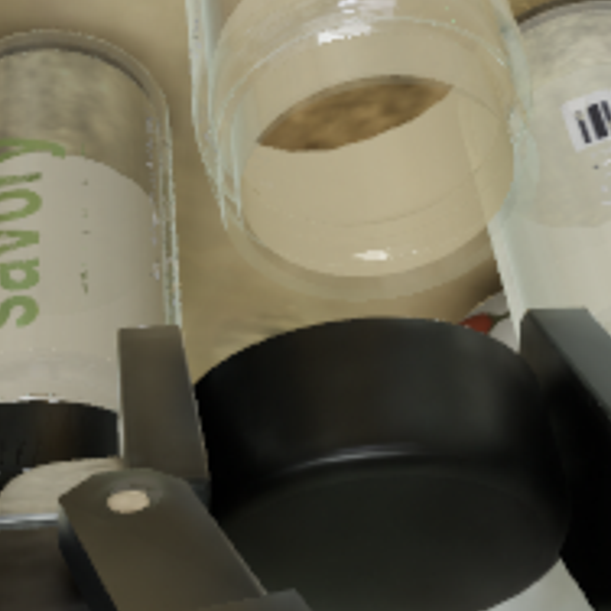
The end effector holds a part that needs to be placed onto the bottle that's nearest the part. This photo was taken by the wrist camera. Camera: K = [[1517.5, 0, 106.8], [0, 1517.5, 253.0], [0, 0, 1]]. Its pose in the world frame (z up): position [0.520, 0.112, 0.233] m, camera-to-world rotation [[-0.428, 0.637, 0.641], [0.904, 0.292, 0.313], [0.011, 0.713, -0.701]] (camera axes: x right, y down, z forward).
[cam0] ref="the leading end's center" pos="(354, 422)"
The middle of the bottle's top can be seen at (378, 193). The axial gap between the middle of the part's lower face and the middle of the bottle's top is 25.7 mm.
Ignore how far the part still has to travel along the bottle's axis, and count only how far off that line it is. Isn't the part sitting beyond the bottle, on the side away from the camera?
Yes
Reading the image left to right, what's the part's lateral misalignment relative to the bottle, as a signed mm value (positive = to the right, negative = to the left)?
-7 mm
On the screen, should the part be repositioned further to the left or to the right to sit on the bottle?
It should be repositioned further to the right.
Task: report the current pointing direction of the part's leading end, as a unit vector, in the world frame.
[-0.08, -0.06, -0.99]
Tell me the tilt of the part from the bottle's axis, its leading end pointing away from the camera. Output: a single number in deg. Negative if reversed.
-5.9
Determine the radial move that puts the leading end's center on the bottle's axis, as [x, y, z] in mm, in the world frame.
[-11.7, -0.1, 0.0]
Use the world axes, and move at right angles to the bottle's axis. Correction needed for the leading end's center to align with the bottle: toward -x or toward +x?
-x
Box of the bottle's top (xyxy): [220, 69, 538, 300]
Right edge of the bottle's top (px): (540, 164)
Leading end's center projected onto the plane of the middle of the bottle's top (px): (327, 257)
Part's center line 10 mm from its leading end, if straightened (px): (365, 497)
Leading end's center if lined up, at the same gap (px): (411, 360)
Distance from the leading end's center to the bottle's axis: 12 mm
